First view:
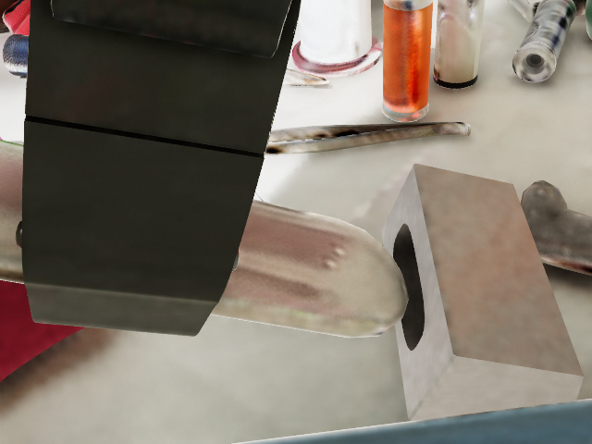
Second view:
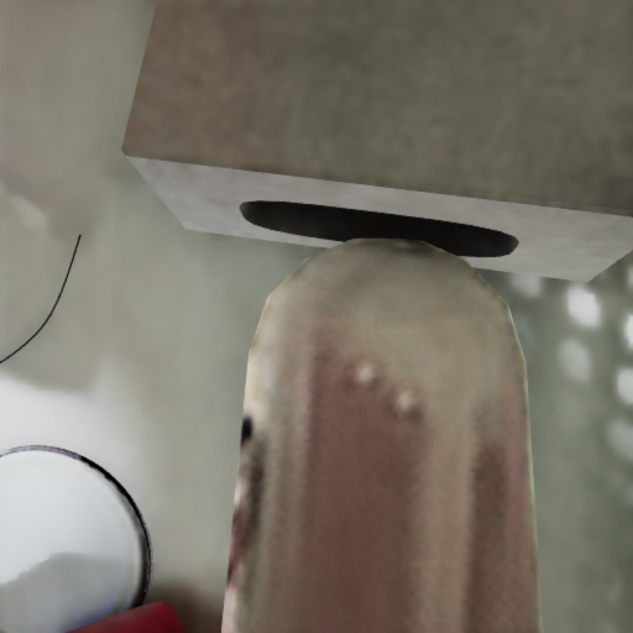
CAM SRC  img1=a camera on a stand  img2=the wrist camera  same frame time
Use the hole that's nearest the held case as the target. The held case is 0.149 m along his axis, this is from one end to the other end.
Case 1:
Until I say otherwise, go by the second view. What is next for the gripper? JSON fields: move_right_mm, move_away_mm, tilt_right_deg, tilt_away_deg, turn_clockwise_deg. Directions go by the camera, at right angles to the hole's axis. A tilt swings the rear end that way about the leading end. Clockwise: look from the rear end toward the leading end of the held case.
{"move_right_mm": -1.8, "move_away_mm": 0.2, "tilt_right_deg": -6, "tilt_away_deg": 9, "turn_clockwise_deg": 0}
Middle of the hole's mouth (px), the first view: (407, 283)
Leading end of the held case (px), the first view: (402, 286)
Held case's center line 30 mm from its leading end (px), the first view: (290, 264)
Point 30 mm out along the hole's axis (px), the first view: (290, 262)
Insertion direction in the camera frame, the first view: [0.97, 0.18, 0.18]
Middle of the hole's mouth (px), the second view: (375, 230)
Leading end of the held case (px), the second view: (386, 243)
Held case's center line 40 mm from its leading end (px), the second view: (380, 567)
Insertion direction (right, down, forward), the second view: [0.16, -0.97, 0.19]
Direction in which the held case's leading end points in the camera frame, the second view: [0.06, -0.94, 0.34]
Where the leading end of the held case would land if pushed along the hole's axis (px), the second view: (388, 231)
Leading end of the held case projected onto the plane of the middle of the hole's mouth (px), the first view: (408, 288)
